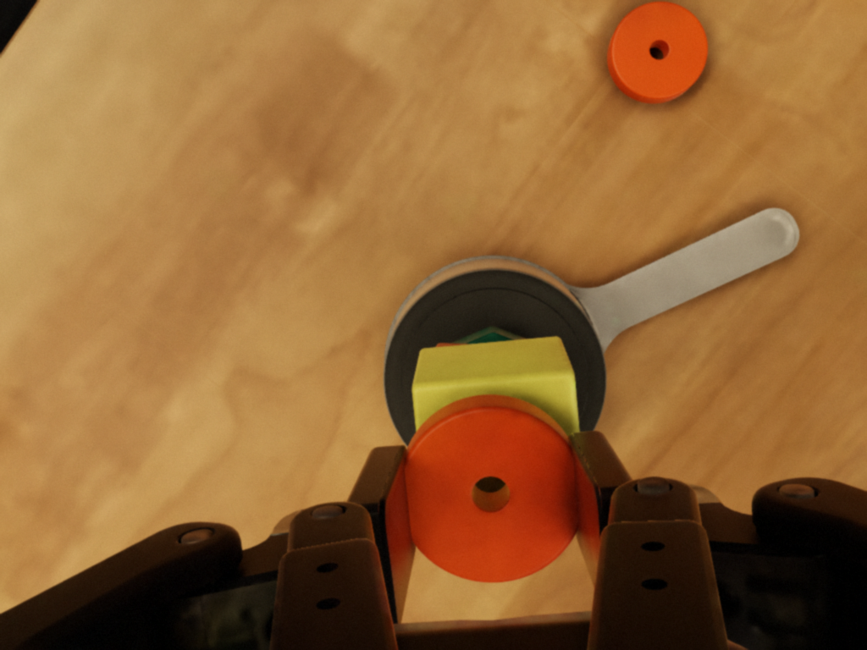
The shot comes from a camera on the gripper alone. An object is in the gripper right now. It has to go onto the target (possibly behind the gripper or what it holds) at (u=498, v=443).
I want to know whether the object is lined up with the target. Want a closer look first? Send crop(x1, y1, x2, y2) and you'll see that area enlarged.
crop(280, 280, 650, 650)
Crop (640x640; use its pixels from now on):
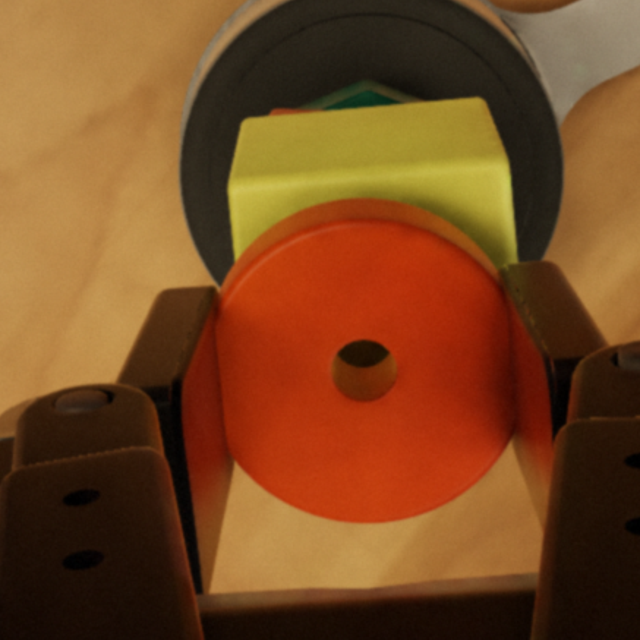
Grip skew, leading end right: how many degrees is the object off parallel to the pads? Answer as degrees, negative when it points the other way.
0
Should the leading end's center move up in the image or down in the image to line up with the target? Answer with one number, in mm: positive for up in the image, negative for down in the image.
7
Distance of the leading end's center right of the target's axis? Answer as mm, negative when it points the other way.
-2
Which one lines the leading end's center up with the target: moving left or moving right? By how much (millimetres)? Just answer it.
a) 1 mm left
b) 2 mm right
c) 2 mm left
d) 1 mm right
b
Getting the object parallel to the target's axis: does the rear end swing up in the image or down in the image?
up
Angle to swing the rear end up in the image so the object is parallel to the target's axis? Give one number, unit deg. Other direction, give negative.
8
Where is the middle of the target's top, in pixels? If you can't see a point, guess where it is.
(377, 283)
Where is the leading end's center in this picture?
(363, 342)
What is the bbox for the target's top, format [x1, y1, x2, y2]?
[225, 155, 530, 408]
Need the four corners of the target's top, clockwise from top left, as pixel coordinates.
(225, 180), (509, 155), (530, 386), (247, 408)
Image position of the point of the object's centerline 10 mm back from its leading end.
(364, 376)
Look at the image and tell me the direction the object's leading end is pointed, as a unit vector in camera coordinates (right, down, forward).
[0.05, -0.19, 0.98]
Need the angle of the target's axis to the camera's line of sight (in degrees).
11°
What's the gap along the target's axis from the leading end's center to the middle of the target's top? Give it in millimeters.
Can't tell exactly from nearly end-on: roughly 0 to 17 mm. A side view would settle it.
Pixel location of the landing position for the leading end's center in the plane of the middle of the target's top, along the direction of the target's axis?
(362, 336)
